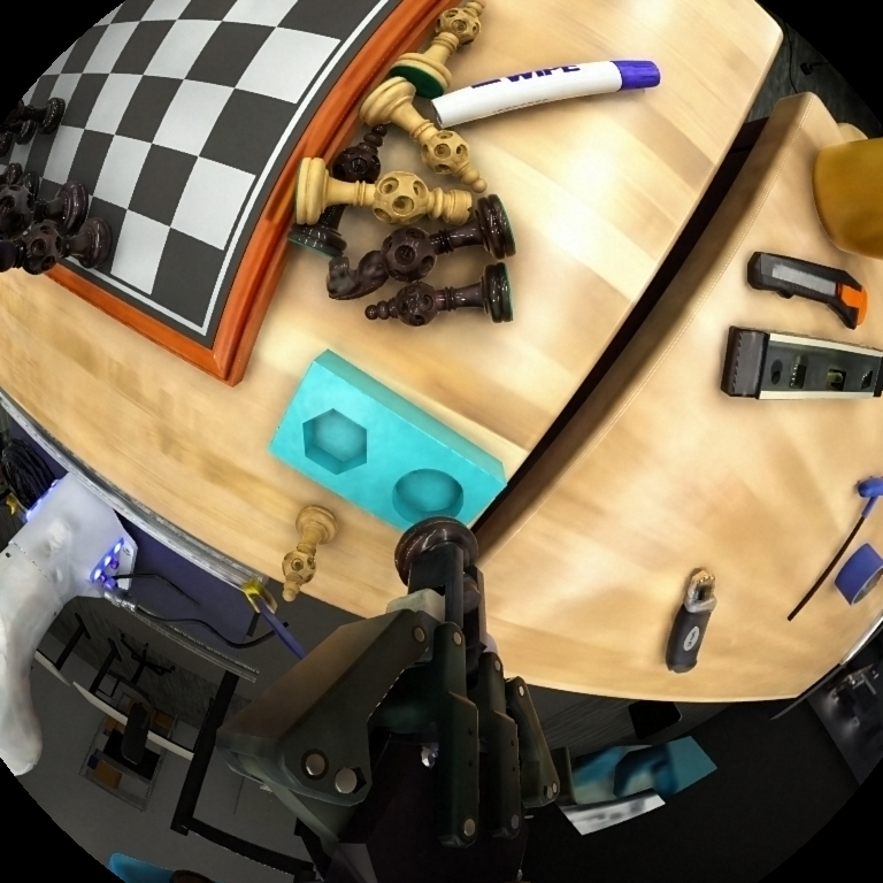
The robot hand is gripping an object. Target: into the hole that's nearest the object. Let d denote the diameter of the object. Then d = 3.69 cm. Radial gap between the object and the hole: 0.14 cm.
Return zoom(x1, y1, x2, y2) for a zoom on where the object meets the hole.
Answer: zoom(340, 390, 590, 640)
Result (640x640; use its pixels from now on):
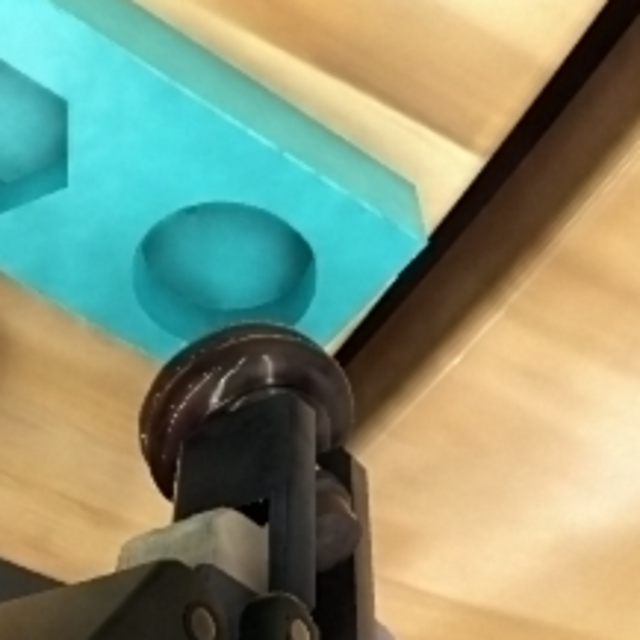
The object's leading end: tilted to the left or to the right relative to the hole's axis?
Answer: Left
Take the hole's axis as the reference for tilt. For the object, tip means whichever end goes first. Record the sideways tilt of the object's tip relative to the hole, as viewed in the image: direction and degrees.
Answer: Left, 21°
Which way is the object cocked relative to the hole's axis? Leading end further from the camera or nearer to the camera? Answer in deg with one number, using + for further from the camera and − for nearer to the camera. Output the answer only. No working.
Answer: 12
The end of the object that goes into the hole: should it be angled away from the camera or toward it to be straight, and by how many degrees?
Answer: Toward the camera, 12°
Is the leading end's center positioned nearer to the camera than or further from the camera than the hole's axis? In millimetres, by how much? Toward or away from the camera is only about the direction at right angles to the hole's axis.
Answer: Nearer, 3 mm
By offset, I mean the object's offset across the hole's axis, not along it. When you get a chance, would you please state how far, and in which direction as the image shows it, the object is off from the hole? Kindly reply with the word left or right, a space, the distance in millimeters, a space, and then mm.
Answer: right 4 mm
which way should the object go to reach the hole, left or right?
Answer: left
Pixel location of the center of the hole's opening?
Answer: (224, 279)
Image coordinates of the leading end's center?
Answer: (236, 409)
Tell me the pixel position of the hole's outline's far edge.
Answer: (219, 350)
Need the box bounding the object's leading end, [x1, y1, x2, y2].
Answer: [136, 318, 331, 492]
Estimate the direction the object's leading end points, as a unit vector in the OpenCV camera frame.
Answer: [-0.36, -0.27, 0.89]
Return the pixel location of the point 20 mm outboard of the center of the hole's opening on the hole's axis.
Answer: (219, 340)
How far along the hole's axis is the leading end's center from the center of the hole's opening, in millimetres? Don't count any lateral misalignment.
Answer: 43 mm
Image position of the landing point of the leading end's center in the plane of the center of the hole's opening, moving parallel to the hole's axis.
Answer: (245, 268)
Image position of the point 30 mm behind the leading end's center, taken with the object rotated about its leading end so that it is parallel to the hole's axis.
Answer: (228, 543)
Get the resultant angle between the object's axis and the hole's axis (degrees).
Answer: 24°
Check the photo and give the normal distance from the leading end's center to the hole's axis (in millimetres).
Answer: 5 mm
